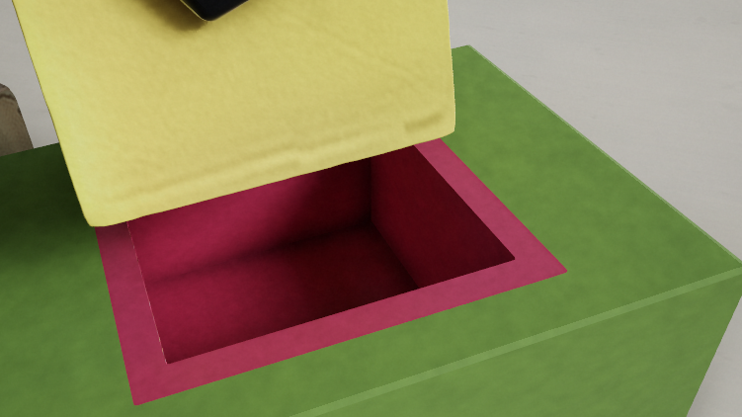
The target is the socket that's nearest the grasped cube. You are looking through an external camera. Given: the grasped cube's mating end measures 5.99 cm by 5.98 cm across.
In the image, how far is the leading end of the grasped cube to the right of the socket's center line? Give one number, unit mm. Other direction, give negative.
-7.2
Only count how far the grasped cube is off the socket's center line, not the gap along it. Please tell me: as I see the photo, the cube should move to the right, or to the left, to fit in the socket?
To the right
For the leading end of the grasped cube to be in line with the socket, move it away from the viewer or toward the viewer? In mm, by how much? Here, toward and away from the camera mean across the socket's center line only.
9.6 mm toward
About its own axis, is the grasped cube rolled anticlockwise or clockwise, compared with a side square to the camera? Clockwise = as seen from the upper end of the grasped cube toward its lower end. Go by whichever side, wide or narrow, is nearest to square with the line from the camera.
anticlockwise
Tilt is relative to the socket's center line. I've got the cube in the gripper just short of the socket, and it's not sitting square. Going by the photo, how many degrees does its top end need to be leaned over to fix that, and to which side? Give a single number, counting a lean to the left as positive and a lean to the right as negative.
-5°
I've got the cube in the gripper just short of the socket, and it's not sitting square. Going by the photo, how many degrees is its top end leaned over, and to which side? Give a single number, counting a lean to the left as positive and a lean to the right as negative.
5°
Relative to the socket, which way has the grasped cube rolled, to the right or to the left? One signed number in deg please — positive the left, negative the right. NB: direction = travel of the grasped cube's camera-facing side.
2
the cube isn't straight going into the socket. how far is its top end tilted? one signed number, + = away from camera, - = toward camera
+14°
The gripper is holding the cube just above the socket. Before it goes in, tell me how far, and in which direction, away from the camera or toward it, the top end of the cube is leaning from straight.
14 degrees, away from the camera
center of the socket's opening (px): (289, 205)
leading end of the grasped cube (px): (242, 130)
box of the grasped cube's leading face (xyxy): [85, 64, 457, 233]
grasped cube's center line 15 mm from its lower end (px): (225, 51)
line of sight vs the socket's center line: 53°
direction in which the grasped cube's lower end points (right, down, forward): [0.18, 0.87, 0.45]
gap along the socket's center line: 11.6 mm
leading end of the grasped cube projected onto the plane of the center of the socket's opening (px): (249, 180)
